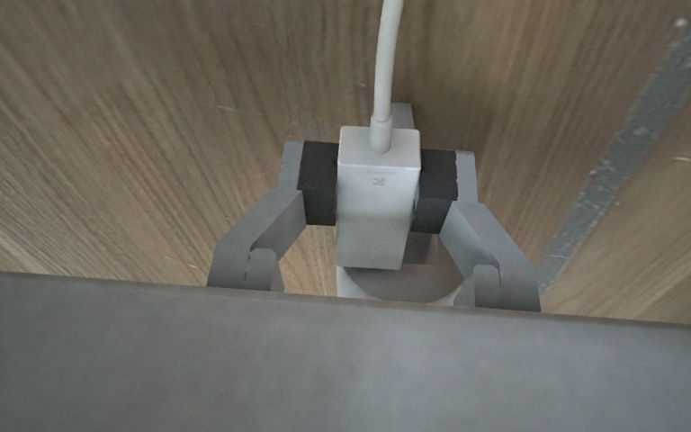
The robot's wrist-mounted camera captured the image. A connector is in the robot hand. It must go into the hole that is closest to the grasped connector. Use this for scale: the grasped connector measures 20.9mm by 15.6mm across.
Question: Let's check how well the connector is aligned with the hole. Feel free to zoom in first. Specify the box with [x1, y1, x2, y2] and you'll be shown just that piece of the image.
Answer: [160, 60, 480, 380]
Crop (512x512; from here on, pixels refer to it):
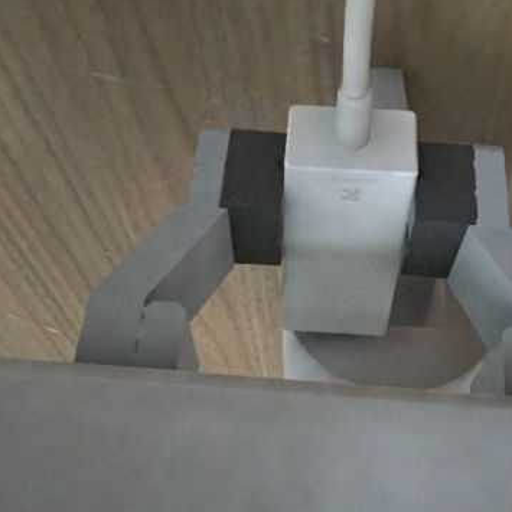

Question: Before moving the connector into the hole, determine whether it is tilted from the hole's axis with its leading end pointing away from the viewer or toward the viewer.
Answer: toward

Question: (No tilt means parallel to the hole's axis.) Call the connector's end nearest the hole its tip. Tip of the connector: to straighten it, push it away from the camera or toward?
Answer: Away

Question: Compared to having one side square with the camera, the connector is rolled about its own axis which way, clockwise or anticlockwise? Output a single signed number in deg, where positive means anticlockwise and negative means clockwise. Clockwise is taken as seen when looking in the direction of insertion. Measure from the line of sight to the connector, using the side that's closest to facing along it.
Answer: +2

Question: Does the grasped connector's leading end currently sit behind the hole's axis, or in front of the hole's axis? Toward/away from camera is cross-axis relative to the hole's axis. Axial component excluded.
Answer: in front

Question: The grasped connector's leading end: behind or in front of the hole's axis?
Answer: in front
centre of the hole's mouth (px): (392, 290)
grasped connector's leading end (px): (334, 301)
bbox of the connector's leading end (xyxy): [282, 267, 385, 337]
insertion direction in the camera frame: [0.00, 0.56, 0.83]
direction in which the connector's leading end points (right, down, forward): [-0.01, 0.58, 0.81]
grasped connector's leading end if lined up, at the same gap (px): (393, 283)
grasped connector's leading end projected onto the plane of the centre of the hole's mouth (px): (334, 308)
